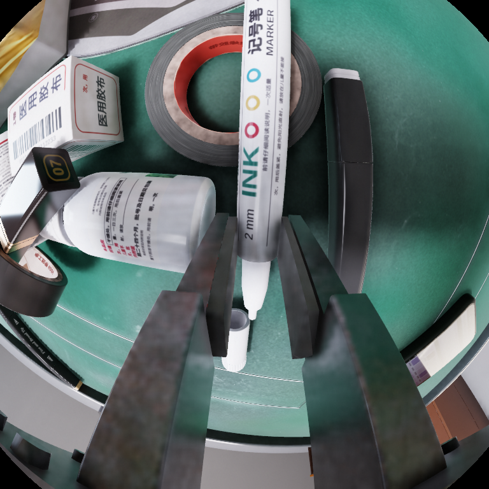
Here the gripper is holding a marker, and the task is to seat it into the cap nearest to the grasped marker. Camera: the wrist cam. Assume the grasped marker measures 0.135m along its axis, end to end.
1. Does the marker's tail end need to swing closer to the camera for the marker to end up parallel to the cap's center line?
Yes

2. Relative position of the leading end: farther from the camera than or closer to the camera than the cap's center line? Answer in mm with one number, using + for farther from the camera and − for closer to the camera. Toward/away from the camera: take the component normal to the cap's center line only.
-4.4

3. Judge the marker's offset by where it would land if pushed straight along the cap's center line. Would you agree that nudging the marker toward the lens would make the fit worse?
Yes

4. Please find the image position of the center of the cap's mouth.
[234, 319]

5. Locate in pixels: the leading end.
[252, 319]

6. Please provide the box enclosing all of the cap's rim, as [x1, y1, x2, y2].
[222, 310, 246, 328]

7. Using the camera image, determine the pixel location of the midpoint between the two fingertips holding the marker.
[257, 235]

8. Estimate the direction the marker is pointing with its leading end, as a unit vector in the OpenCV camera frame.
[-0.03, 0.91, 0.42]

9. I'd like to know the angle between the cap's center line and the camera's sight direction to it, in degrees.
40

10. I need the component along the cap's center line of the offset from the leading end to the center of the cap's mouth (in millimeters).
6.1

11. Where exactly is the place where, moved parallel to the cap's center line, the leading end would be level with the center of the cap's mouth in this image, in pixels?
[251, 327]

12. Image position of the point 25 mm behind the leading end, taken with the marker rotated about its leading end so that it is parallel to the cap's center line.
[256, 274]
